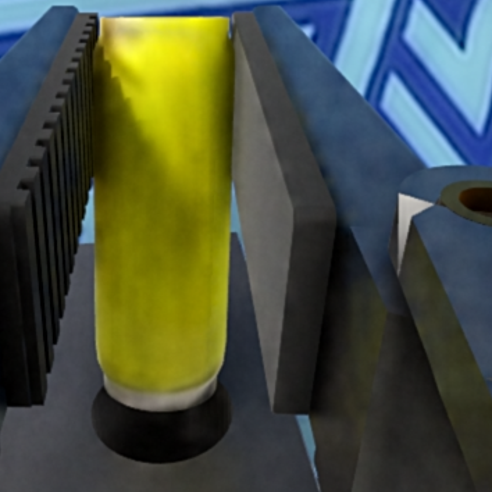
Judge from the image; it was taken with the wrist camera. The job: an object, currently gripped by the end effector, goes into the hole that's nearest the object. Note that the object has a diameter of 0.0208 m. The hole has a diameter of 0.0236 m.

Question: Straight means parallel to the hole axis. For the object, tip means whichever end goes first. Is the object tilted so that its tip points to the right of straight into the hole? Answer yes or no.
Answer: no
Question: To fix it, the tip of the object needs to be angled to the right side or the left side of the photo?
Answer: It needs to be angled to the right side.
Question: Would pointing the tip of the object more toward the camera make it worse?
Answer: Yes
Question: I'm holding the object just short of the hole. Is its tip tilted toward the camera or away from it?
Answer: Toward the camera.
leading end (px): [159, 381]
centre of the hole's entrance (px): [161, 408]
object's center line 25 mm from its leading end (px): [161, 235]
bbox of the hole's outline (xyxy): [90, 362, 232, 463]
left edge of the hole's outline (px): [90, 412]
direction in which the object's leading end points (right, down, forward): [0.00, 0.96, 0.27]
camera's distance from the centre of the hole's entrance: 12.4 cm
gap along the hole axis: 0.0056 m
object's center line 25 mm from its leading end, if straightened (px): [151, 250]
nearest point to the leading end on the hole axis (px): [159, 382]
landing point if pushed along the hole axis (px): [161, 407]
